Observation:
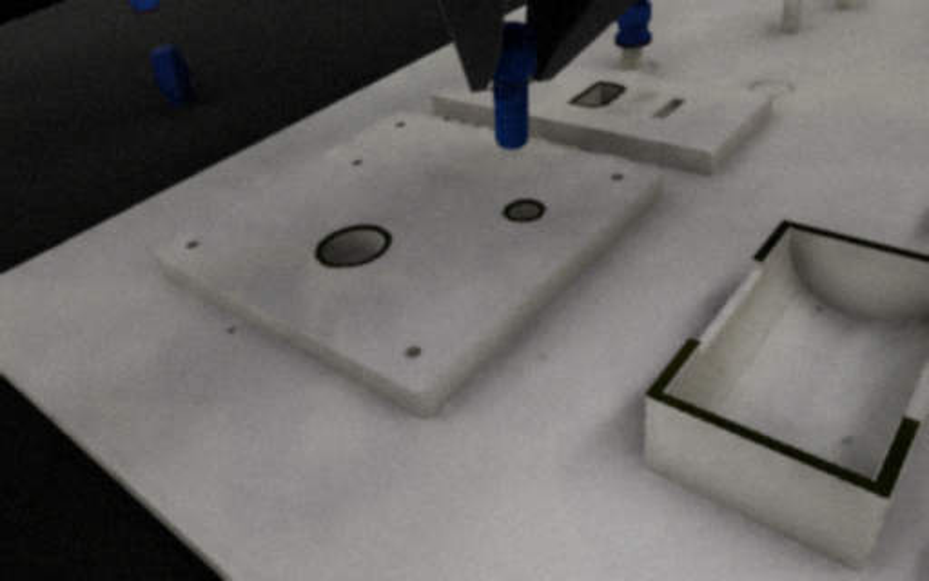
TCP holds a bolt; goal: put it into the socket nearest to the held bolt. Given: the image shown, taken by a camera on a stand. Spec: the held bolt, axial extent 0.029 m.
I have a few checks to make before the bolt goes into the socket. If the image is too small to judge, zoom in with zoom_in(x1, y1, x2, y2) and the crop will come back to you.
zoom_in(320, 0, 680, 360)
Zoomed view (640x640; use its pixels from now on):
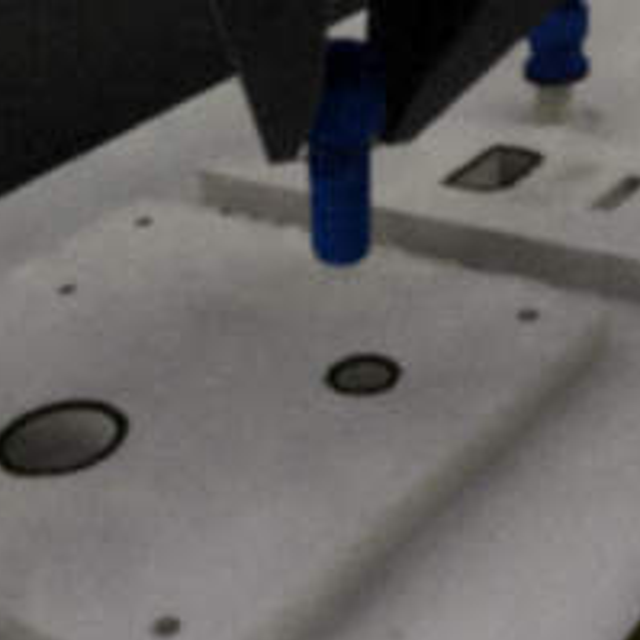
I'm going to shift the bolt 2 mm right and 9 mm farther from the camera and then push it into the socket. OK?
Not yet. Tilt the bolt's tail end 2° left and 12° farther from the camera, pivoting on its bottom. Then make that move, and push it straight in.
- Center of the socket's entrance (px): [363, 374]
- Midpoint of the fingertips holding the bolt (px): [323, 136]
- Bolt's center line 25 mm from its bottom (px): [335, 89]
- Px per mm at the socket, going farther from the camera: 3.2
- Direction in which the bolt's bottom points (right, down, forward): [0.08, 0.65, 0.75]
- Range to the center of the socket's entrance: 20.5 cm
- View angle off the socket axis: 59°
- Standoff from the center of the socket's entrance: 27 mm
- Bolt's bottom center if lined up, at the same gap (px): [350, 220]
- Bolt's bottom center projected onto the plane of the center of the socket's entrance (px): [355, 406]
